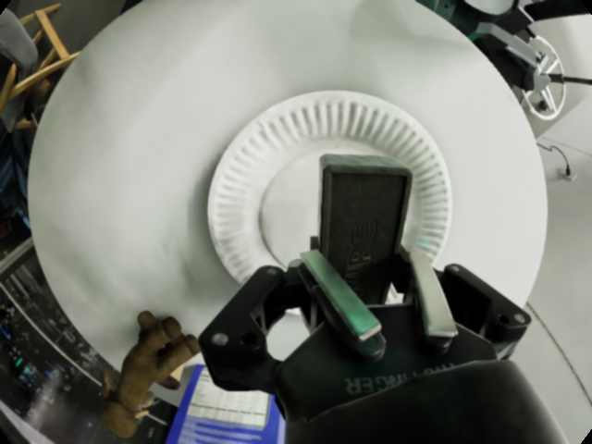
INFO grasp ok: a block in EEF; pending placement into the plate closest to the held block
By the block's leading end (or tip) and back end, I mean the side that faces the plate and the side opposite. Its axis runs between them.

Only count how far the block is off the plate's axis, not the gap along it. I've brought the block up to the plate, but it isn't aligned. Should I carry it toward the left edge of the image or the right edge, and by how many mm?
The left edge, 4.5 mm

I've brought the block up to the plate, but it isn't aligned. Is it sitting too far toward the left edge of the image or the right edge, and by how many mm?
The right edge, 4.5 mm

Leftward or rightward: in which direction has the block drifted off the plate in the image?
Rightward

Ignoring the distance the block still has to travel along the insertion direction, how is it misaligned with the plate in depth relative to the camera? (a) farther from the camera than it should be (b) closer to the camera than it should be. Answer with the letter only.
b

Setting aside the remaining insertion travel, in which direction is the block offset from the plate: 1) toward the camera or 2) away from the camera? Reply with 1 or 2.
1

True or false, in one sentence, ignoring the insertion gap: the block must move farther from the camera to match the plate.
True, it must move farther from the camera.
